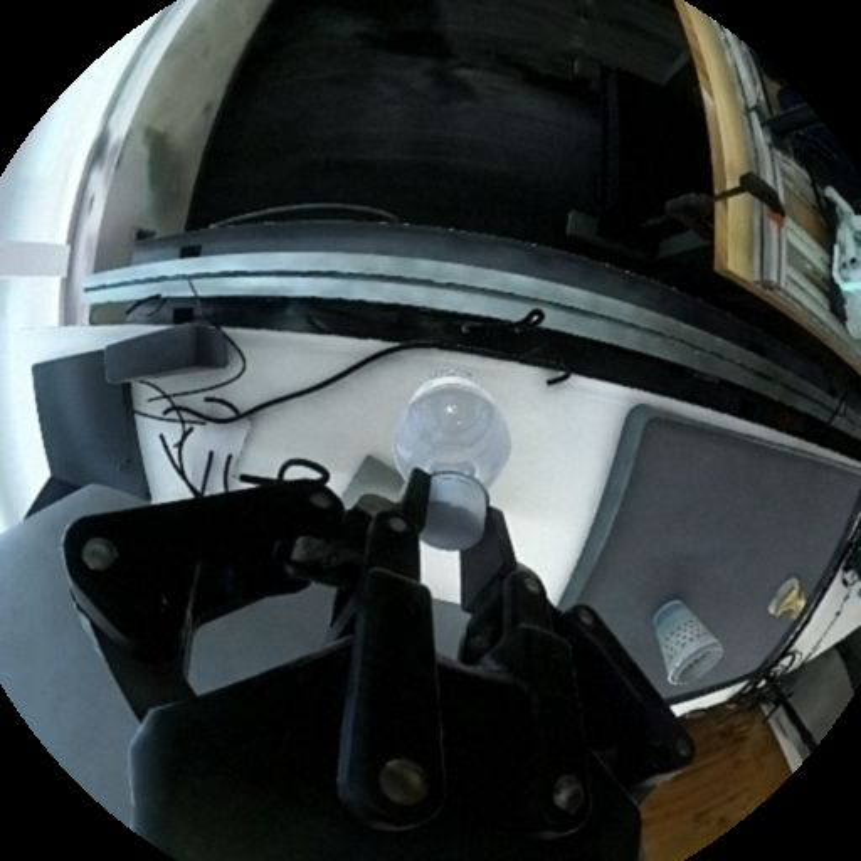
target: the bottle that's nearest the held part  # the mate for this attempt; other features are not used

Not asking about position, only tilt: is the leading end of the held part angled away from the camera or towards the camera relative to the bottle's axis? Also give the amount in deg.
towards, 16.0 degrees
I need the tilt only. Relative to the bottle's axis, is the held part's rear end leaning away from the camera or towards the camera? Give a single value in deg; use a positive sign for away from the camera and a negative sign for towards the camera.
16.0
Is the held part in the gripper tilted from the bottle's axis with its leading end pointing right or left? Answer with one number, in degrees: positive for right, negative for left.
9.2
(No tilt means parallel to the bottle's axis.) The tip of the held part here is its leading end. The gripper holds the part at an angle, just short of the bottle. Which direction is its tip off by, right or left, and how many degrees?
Right, 9.2 degrees
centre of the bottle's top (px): [452, 469]
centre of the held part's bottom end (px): [453, 497]
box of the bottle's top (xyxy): [426, 445, 477, 492]
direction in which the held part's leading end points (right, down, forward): [0.20, -0.52, 0.83]
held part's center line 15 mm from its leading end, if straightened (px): [453, 516]
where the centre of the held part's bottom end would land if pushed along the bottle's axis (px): [452, 466]
